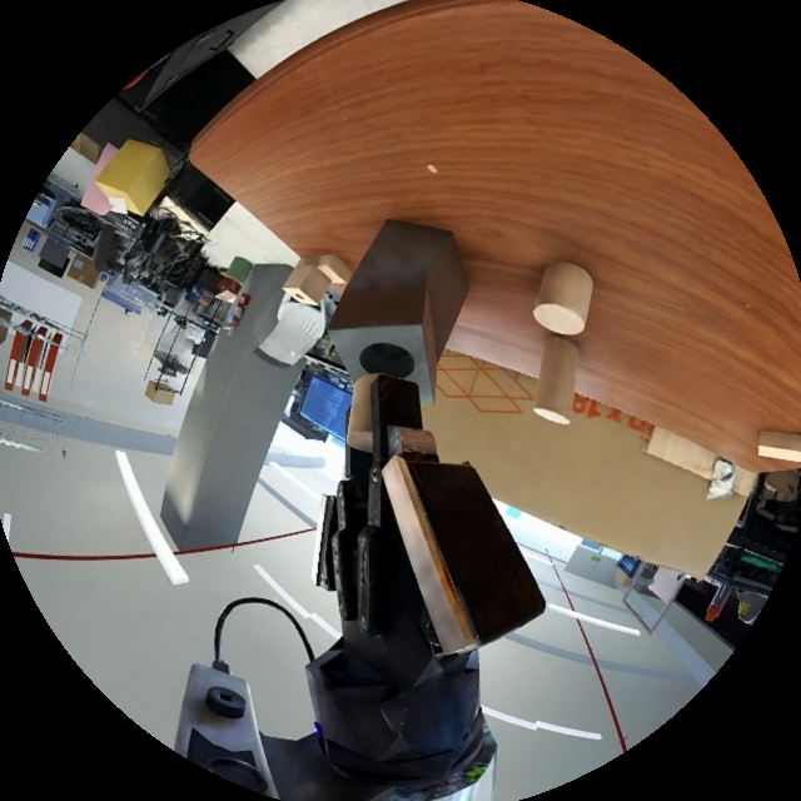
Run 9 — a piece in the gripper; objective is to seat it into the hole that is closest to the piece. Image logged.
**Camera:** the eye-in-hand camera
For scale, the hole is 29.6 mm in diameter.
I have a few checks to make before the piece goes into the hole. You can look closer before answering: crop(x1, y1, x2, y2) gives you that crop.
crop(320, 300, 450, 430)
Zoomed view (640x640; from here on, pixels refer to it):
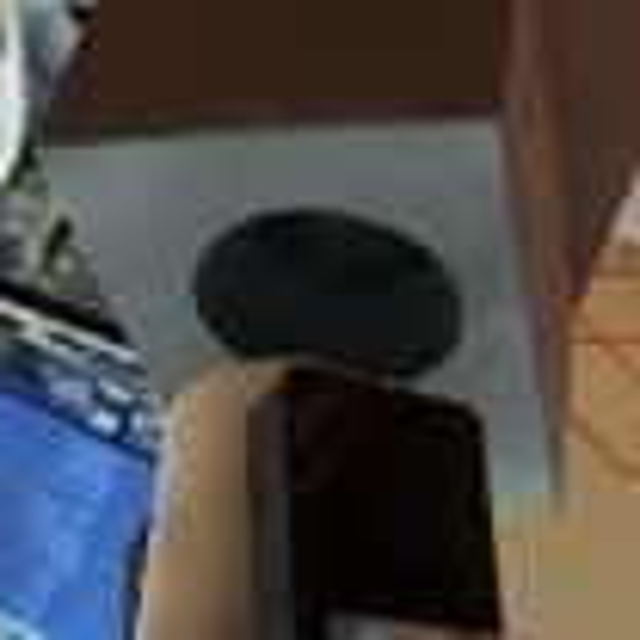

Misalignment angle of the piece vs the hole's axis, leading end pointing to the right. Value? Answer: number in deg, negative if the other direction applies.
-4.7

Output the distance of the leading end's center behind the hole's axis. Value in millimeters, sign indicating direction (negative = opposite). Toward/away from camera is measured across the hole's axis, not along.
5.1

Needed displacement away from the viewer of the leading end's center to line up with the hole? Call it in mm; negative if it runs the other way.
-5.1
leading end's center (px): (303, 436)
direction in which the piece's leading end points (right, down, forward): [0.05, -0.86, 0.50]
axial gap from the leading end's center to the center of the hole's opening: 13.5 mm
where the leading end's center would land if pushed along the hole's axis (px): (323, 336)
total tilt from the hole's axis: 5.0 deg
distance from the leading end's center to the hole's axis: 5.1 mm
